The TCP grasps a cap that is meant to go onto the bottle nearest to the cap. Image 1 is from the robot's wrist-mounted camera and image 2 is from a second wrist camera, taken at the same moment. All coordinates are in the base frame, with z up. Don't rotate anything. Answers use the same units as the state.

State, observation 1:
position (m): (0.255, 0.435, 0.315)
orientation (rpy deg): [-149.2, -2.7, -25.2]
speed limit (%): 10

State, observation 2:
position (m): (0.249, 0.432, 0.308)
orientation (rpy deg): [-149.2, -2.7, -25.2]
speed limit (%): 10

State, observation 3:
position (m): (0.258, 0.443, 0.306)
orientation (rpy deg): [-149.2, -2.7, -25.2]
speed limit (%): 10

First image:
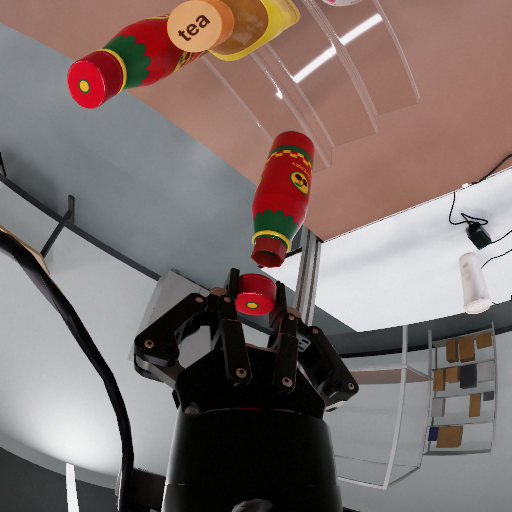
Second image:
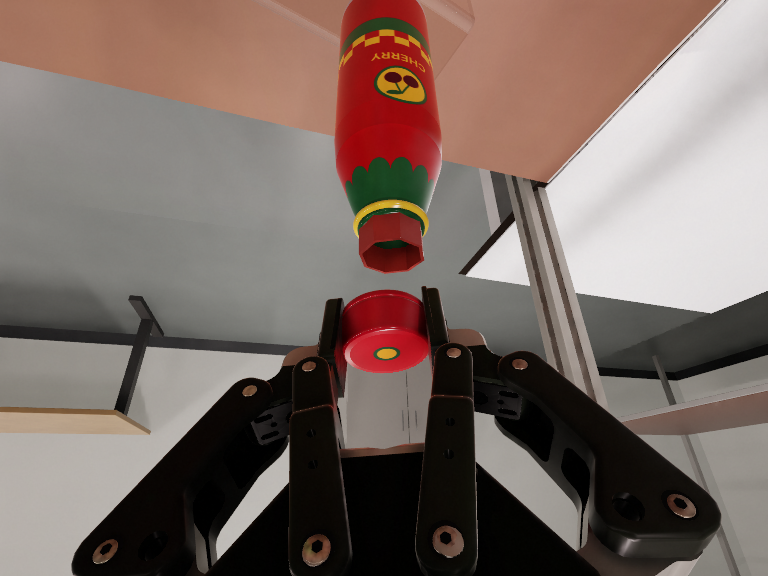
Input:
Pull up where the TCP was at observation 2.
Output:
(0.249, 0.432, 0.308)

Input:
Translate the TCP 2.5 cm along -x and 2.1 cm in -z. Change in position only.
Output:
(-0.025, 0.000, -0.021)

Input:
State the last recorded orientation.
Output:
[-149.2, -2.7, -25.2]
